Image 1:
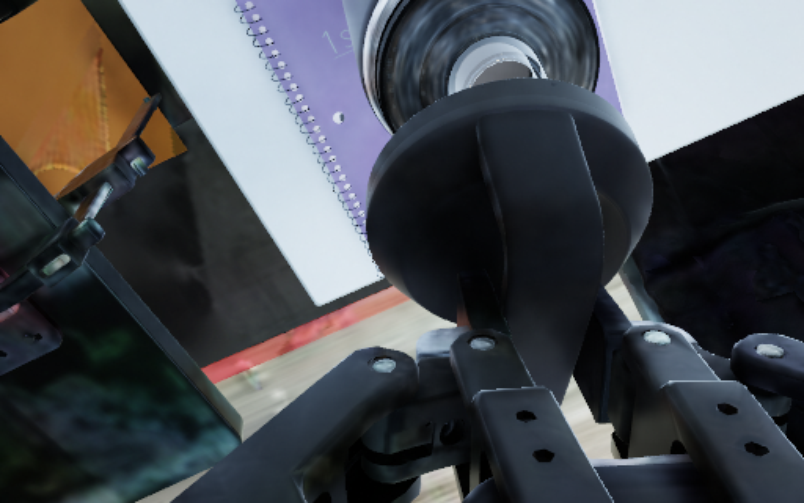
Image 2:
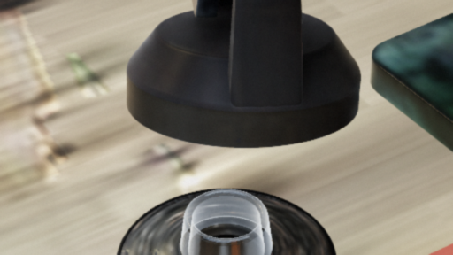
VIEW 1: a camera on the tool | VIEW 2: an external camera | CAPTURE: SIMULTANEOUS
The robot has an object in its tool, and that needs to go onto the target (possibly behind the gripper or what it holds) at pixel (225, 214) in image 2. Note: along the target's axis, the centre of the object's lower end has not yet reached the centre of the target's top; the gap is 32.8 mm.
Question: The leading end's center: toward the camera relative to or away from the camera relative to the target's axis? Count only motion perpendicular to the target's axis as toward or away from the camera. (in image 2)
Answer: Away
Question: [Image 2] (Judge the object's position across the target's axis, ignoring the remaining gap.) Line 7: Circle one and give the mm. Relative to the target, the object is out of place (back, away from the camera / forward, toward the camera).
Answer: Back, away from the camera, 18 mm
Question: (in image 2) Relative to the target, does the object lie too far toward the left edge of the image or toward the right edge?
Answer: It lies too far toward the right edge.
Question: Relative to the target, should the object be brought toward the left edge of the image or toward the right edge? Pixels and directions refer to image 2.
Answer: It should be brought toward the left edge.
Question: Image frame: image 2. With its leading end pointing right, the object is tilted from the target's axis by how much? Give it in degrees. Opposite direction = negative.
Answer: -1.4
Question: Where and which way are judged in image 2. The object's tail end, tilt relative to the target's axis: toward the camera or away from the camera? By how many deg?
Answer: 14.8° away
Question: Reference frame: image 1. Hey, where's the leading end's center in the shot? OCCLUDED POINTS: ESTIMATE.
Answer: (501, 195)
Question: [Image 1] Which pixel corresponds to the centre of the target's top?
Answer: (506, 97)
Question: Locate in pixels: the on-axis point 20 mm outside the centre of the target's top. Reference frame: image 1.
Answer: (523, 120)
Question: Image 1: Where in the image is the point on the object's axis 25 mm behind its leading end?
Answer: (516, 260)
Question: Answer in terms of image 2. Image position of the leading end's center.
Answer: (242, 103)
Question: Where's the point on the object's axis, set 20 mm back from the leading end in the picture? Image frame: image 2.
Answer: (244, 45)
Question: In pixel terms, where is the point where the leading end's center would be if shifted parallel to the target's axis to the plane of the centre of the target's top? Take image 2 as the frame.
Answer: (242, 180)
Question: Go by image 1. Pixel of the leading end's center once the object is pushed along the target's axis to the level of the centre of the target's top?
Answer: (476, 150)
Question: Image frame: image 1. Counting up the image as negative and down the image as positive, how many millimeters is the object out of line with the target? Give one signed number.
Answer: +17 mm
